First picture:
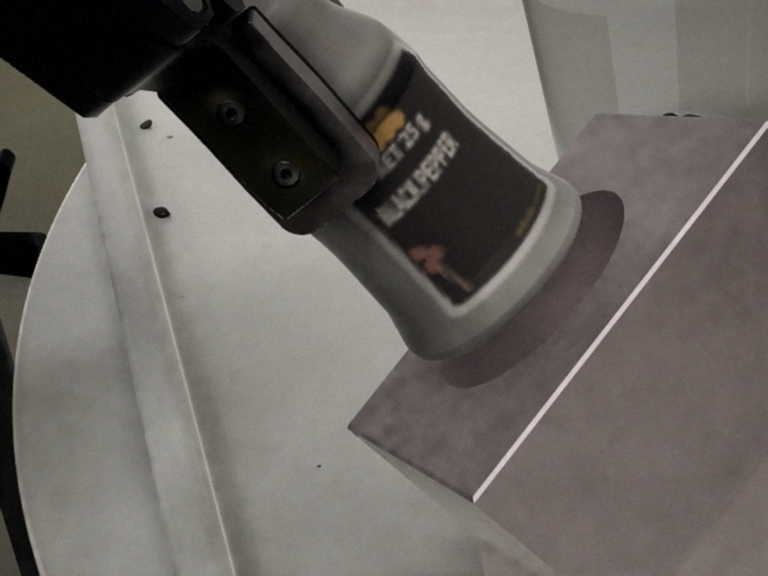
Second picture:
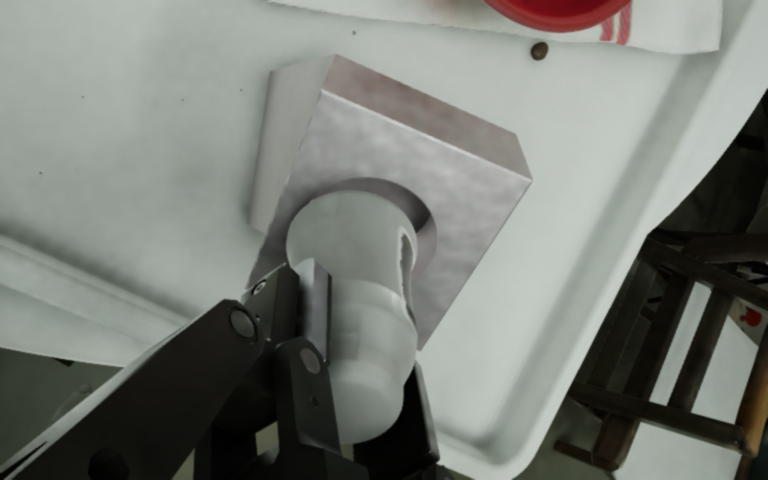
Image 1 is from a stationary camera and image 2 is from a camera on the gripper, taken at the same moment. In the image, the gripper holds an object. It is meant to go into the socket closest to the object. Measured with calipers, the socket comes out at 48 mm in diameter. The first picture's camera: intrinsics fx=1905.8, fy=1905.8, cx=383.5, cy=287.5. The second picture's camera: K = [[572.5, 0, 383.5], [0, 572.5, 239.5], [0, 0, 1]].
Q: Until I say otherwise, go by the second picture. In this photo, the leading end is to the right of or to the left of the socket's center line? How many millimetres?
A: left, 5 mm

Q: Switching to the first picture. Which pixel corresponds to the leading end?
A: (495, 273)

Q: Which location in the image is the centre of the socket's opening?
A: (530, 287)

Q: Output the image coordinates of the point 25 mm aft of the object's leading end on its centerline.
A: (406, 188)

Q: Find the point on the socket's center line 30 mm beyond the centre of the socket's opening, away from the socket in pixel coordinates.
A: (417, 186)

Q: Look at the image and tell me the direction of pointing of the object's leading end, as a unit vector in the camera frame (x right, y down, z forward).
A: [0.69, 0.63, 0.36]

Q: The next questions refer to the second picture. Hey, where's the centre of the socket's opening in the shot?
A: (368, 238)

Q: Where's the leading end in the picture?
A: (352, 246)

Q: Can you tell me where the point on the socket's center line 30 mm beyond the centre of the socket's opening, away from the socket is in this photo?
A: (361, 293)

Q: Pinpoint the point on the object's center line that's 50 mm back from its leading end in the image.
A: (347, 351)

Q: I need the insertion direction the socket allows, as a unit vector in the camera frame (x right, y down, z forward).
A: [0.05, -0.55, 0.83]

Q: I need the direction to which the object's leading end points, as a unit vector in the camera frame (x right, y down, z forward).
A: [-0.02, -0.55, 0.83]

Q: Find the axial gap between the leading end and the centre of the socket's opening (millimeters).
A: 6 mm

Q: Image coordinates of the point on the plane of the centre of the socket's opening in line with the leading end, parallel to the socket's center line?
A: (353, 237)

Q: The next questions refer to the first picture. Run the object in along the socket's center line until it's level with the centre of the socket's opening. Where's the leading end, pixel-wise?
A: (516, 291)

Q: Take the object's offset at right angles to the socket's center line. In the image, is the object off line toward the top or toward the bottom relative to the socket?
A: Toward the bottom

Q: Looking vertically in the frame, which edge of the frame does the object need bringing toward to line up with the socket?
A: The top edge

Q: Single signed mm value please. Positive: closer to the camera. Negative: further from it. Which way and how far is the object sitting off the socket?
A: -4

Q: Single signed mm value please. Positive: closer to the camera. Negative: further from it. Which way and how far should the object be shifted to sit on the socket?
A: 4
